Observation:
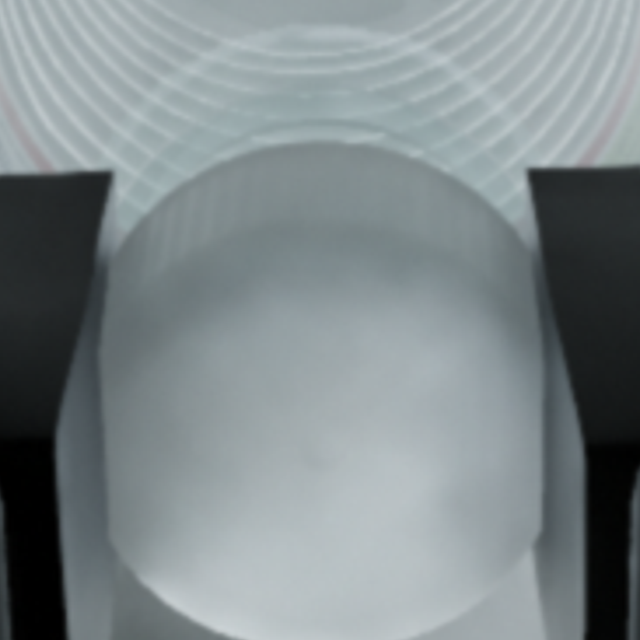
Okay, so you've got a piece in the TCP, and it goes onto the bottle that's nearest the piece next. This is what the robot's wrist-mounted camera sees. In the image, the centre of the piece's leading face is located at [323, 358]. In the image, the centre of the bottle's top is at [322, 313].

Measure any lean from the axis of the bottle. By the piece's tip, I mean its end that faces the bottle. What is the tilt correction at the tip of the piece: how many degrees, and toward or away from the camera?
4.5° away from the camera

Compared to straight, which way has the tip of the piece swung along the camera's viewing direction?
Toward the camera

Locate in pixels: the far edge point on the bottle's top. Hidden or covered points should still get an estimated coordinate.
[330, 524]

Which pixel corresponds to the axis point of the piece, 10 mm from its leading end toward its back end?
[322, 440]

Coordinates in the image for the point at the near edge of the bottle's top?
[314, 89]

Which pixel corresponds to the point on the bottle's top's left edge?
[89, 322]

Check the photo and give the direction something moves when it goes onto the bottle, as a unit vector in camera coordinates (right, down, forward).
[-0.02, -0.30, 0.95]

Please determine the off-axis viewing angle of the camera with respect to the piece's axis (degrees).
26.9

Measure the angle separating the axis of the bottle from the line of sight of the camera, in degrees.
21.4

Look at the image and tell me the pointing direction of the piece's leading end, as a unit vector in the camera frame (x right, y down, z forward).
[0.00, -0.37, 0.93]

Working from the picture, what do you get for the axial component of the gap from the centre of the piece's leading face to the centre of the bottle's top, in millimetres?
6.6

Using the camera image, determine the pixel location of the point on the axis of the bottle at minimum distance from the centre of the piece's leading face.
[324, 354]

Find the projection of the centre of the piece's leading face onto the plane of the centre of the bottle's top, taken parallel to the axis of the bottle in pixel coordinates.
[322, 316]
